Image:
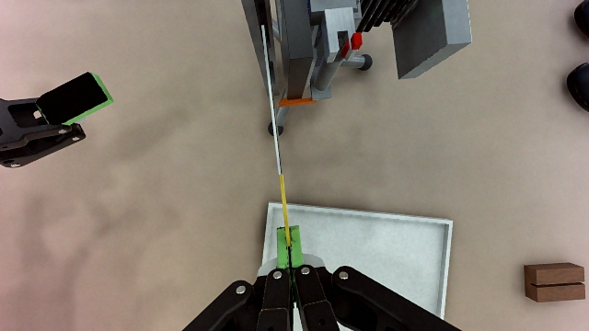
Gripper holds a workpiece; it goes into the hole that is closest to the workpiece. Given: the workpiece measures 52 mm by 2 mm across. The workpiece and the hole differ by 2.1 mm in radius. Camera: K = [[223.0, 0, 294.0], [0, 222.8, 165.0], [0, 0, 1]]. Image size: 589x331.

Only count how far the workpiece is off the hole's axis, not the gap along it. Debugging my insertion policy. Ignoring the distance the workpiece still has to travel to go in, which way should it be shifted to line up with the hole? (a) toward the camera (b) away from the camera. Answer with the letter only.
a
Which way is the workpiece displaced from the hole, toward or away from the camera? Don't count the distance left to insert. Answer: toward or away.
away
